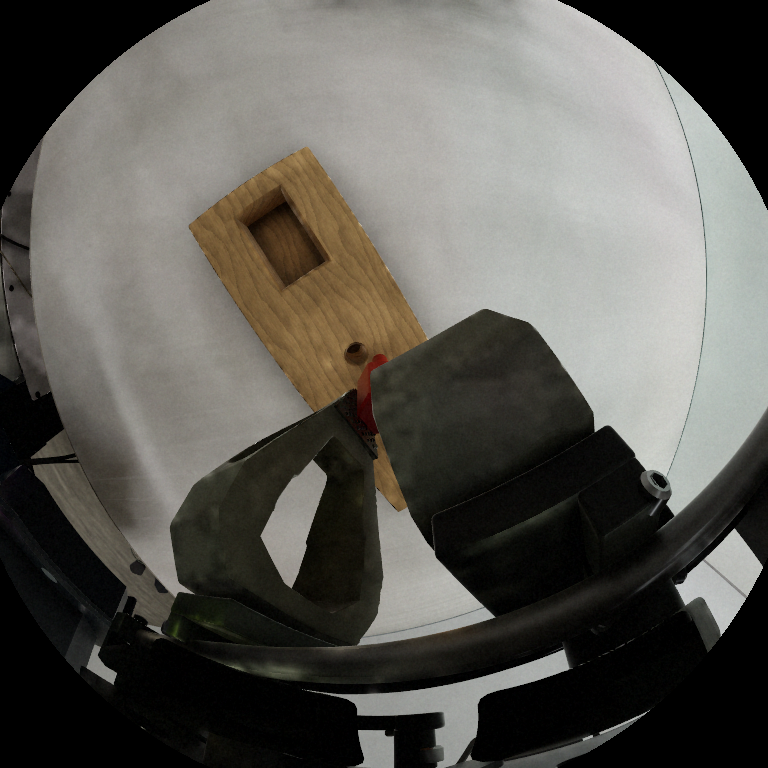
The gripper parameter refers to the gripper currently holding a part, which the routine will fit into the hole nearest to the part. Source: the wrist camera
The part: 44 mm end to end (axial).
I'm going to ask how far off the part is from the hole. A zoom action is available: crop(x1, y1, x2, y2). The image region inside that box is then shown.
crop(330, 310, 440, 420)
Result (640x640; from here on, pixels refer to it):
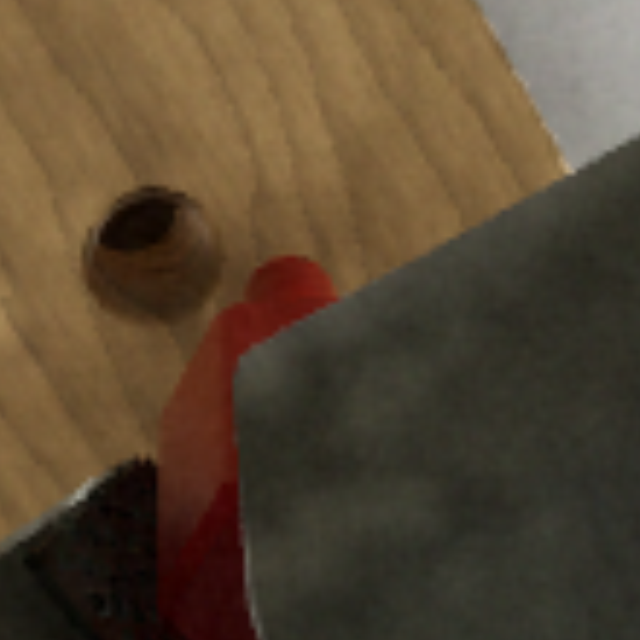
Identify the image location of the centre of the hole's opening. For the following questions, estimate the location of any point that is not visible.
x=153, y=258
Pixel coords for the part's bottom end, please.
x=285, y=271
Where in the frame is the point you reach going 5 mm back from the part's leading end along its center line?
x=289, y=299
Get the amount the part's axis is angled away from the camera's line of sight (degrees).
24.5 degrees
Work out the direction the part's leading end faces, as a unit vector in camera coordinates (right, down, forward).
[-0.07, -0.49, 0.87]
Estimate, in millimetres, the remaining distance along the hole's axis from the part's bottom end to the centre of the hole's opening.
Hard to tell when looking along the axis: roughly 0 to 7 mm. A look from the side would settle it.
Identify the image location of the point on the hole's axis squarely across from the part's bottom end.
x=155, y=263
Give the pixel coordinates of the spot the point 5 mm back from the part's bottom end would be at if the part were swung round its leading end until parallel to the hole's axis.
x=297, y=286
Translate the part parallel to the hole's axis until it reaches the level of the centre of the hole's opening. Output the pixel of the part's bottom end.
x=281, y=266
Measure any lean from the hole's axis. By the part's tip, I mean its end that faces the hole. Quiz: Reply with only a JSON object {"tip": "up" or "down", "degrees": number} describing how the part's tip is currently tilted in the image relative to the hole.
{"tip": "up", "degrees": 11.2}
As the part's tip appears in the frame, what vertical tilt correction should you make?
Tip tilted down
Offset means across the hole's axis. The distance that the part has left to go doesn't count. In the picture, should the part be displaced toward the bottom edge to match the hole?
No
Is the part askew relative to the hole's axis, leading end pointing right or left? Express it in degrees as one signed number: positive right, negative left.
6.8
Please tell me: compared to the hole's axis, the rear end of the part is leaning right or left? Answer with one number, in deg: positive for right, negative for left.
-6.8
